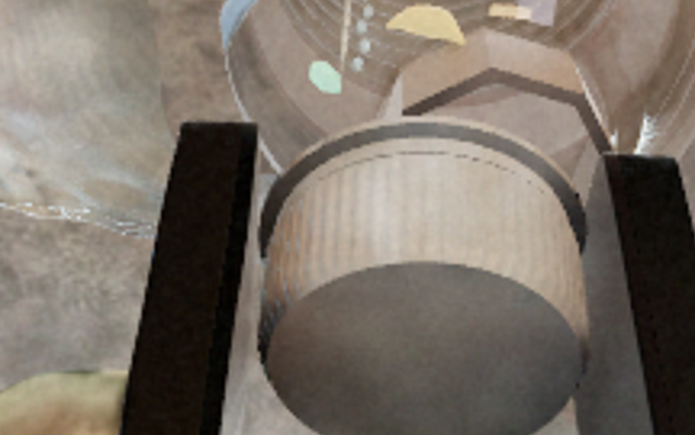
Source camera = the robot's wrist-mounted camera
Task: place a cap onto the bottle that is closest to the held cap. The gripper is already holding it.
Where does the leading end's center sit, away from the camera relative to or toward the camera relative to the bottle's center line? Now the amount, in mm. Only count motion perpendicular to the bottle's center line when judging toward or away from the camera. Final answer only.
1.0 mm away
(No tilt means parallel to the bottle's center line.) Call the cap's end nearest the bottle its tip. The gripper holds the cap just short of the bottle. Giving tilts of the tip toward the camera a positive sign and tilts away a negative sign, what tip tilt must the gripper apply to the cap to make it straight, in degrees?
-18°
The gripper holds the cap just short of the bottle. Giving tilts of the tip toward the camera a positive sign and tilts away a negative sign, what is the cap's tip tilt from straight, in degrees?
+18°
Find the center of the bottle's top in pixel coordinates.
[498, 184]
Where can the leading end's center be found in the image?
[421, 236]
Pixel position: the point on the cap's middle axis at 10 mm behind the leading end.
[422, 318]
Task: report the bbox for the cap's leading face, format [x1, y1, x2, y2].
[260, 113, 586, 341]
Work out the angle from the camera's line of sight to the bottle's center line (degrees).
26
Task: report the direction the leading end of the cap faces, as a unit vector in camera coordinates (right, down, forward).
[0.05, -0.65, 0.75]
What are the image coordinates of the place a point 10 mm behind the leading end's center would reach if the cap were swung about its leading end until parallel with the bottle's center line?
[424, 289]
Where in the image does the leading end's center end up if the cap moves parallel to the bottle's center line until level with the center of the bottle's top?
[419, 202]
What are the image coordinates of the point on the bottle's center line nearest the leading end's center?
[504, 217]
